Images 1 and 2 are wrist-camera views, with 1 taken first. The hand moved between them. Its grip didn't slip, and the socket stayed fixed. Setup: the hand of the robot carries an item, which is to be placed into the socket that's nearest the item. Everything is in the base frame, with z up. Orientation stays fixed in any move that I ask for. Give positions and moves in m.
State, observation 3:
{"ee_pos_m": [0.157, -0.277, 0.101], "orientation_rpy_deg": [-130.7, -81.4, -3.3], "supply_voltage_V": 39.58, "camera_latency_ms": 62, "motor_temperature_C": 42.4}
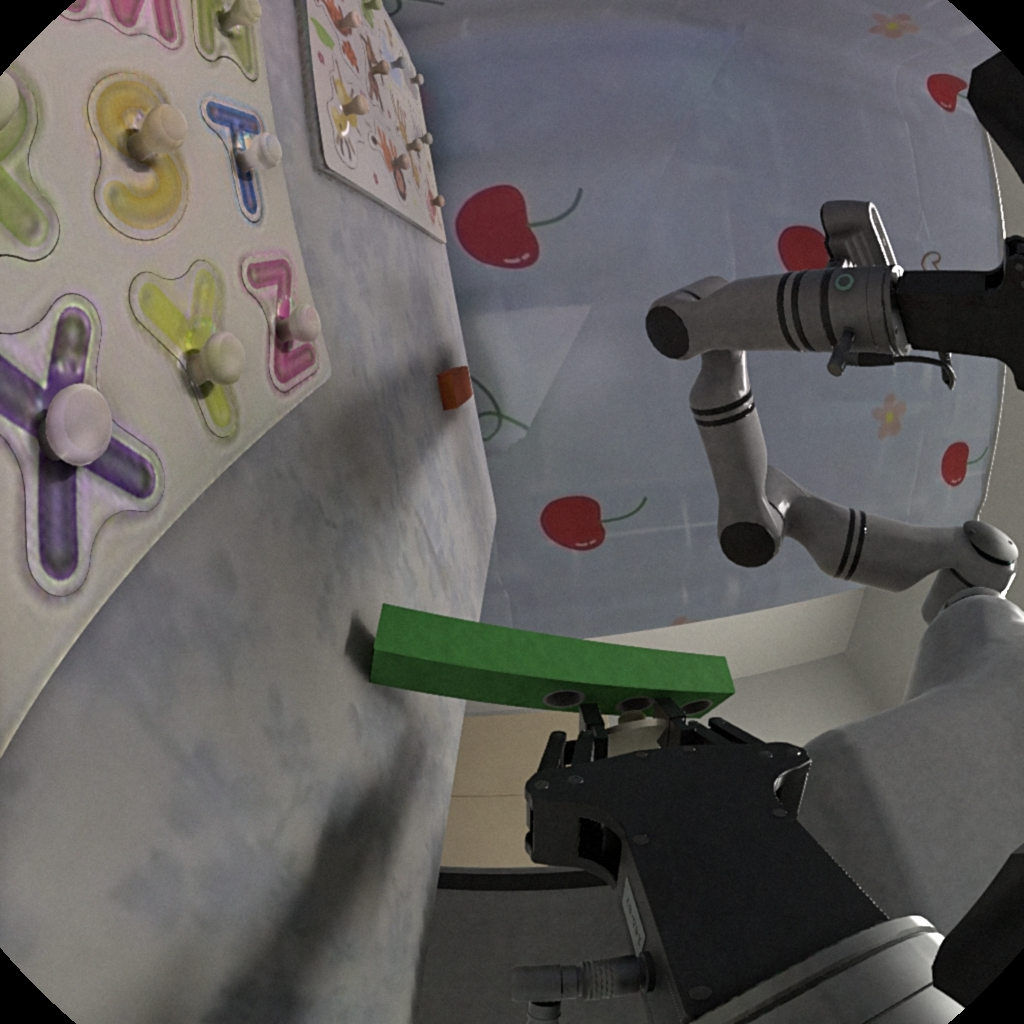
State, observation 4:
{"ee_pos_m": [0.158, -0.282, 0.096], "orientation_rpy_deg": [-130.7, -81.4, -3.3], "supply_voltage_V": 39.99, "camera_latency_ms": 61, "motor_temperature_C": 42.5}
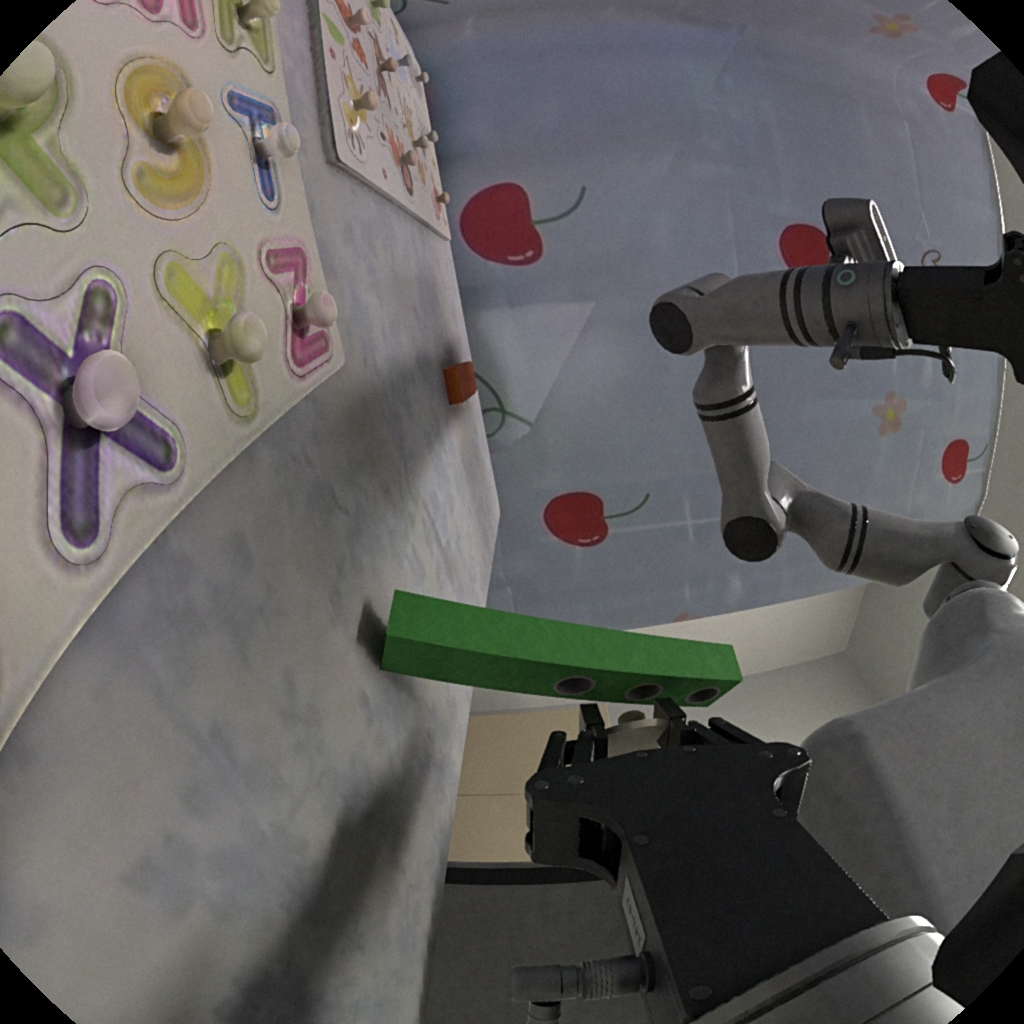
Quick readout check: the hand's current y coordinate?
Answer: -0.282
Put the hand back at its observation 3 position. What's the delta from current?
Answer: [-0.001, 0.005, 0.005]
